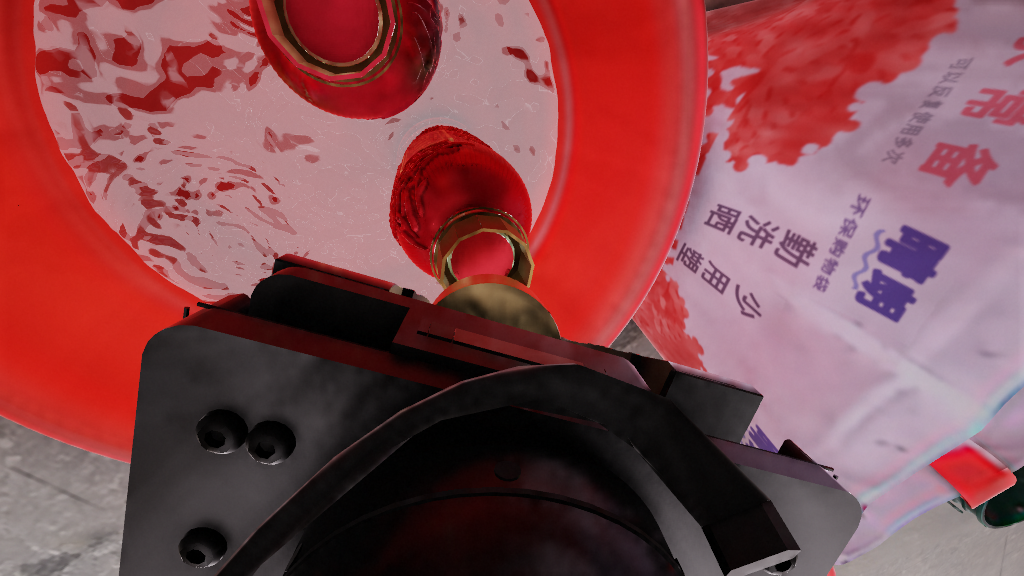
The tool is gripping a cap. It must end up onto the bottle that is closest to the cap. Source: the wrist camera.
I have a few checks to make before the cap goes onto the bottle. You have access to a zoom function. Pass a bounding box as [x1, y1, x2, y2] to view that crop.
[350, 120, 620, 390]
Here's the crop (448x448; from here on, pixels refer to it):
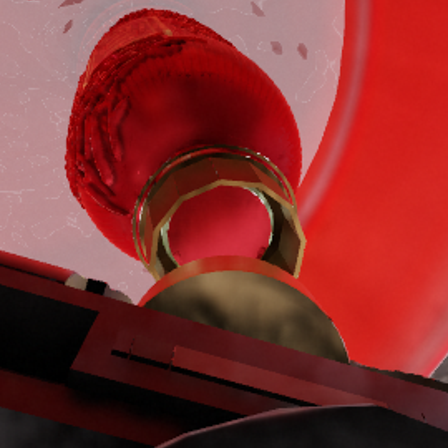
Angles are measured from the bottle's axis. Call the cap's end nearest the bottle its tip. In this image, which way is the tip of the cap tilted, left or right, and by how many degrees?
Right, 3 degrees
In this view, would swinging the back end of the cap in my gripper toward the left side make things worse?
Yes
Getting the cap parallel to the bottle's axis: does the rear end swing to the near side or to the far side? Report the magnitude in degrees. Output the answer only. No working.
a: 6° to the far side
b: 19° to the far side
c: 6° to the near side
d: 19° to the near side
b
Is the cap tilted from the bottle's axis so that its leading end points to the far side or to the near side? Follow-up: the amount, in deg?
19° to the far side
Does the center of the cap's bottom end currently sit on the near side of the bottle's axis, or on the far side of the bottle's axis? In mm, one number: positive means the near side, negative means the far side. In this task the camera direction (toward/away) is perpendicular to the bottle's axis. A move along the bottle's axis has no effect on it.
-6.1
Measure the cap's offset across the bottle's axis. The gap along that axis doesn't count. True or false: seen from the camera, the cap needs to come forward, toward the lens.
True
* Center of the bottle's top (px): (228, 254)
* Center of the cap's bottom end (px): (228, 358)
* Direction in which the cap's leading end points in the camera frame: [-0.07, -0.19, 0.98]
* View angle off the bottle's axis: 28°
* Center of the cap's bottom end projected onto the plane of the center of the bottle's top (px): (204, 285)
